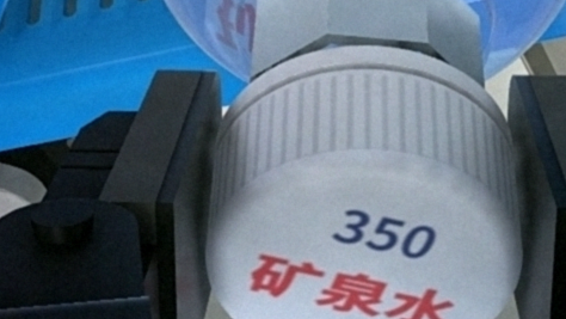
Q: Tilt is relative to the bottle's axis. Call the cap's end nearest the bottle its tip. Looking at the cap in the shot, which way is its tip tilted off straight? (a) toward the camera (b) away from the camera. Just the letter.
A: b
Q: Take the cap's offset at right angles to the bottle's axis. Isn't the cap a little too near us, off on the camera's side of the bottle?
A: No
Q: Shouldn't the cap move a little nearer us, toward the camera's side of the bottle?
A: Yes
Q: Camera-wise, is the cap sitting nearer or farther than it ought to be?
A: farther
